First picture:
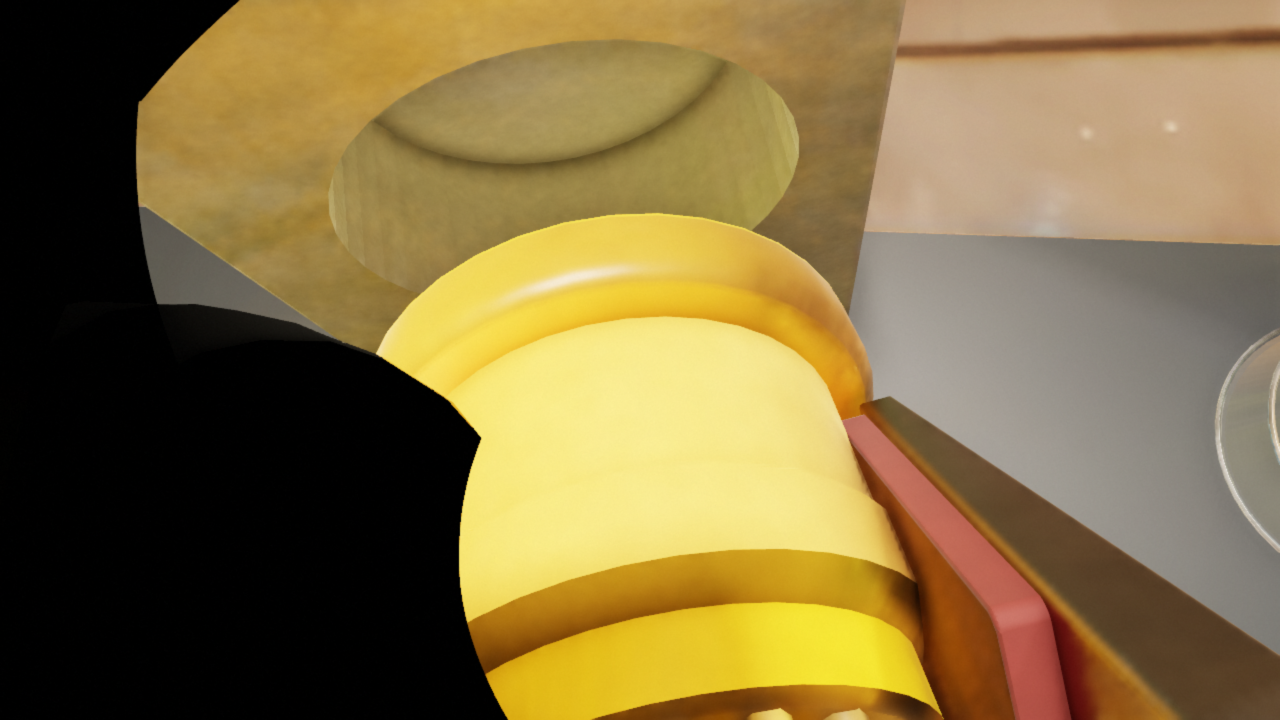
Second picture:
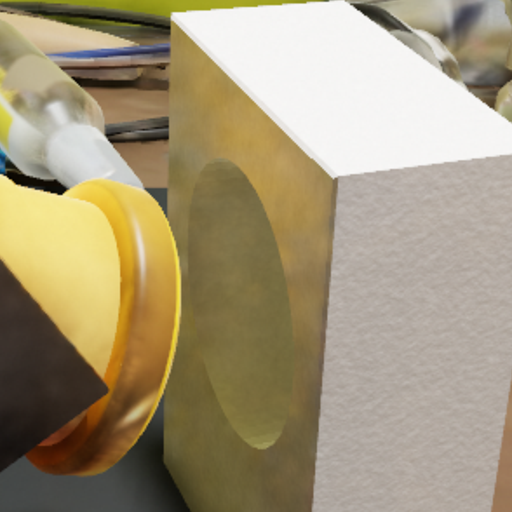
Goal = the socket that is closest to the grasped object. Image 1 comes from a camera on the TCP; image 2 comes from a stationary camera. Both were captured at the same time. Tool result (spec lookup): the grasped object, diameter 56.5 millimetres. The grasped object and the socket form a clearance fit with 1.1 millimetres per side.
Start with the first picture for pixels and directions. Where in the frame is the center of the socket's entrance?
(572, 205)

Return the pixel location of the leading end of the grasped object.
(615, 397)

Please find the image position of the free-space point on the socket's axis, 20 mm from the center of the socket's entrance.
(598, 348)

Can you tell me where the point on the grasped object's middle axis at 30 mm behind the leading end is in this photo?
(658, 636)

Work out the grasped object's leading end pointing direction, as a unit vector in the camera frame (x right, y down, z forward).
[-0.16, -0.72, 0.67]

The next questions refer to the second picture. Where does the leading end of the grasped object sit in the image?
(110, 330)

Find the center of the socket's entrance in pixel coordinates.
(236, 303)

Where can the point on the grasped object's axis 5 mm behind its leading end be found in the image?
(87, 326)

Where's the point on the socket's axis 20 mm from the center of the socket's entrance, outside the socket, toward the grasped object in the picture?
(139, 319)

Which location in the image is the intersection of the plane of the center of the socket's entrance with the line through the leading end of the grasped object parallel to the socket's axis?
(237, 309)

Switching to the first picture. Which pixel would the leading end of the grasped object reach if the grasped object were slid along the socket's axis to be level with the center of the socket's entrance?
(579, 207)

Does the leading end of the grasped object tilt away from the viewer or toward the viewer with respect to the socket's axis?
Away

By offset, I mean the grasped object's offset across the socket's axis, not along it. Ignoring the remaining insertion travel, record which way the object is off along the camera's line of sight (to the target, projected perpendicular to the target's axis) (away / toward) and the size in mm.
Away, 0.9 mm

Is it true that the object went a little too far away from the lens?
Yes

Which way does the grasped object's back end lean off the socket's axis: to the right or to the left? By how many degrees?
0 degrees

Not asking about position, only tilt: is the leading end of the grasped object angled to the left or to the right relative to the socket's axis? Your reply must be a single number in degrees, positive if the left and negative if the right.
0

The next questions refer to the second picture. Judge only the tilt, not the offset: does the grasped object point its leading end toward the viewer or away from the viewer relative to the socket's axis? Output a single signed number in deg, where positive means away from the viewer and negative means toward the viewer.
15

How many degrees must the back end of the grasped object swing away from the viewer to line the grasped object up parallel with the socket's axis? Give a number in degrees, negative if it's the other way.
15
